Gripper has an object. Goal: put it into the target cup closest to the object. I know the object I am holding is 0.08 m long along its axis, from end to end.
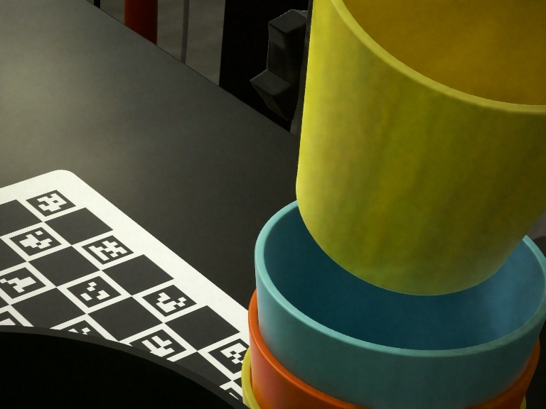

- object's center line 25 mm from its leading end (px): (430, 143)
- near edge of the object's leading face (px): (386, 293)
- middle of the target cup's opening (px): (404, 262)
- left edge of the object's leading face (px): (297, 178)
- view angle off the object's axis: 41.2°
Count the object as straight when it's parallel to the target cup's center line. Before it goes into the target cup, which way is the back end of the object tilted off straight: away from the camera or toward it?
The back end is tilted 17.8° toward the camera.
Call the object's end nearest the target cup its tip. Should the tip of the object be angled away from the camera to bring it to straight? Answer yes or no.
no
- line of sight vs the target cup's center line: 56.2°
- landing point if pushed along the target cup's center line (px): (398, 255)
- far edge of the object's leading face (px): (423, 127)
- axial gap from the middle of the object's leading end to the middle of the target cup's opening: 15 mm
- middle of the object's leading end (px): (406, 206)
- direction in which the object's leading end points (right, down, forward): [-0.17, 0.61, 0.77]
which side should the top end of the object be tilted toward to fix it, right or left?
left
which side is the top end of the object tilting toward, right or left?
right
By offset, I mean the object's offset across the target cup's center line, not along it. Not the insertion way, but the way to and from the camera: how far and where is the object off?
3 mm too far from the camera
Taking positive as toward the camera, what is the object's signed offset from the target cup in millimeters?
-3 mm
